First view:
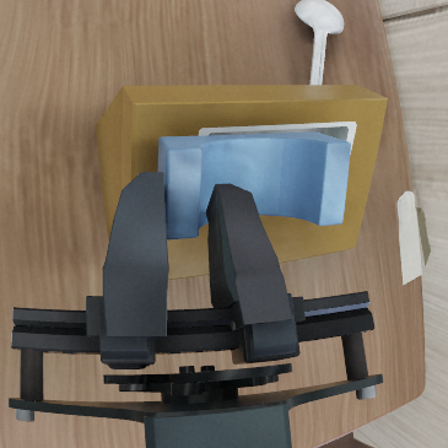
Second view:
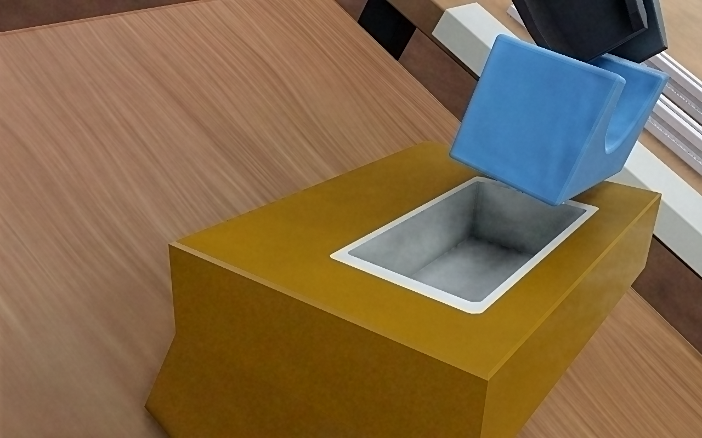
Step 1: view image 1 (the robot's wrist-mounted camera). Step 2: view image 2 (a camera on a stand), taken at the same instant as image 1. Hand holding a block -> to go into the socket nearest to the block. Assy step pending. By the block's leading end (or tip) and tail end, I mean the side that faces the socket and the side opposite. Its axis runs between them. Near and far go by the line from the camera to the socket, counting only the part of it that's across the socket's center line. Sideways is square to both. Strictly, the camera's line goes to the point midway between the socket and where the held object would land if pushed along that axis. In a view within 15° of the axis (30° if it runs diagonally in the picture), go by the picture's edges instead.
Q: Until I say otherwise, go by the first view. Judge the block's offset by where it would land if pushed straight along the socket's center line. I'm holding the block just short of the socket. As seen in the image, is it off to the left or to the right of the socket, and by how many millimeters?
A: To the left, 12 mm
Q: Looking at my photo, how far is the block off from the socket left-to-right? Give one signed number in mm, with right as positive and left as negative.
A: -12 mm
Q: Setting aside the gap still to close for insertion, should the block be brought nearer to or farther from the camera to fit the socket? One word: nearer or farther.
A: farther
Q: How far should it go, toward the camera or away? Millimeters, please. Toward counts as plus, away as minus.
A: -21 mm
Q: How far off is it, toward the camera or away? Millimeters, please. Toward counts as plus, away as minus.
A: +21 mm
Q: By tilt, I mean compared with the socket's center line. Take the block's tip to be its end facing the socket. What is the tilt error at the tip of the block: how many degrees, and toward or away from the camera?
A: 13° away from the camera
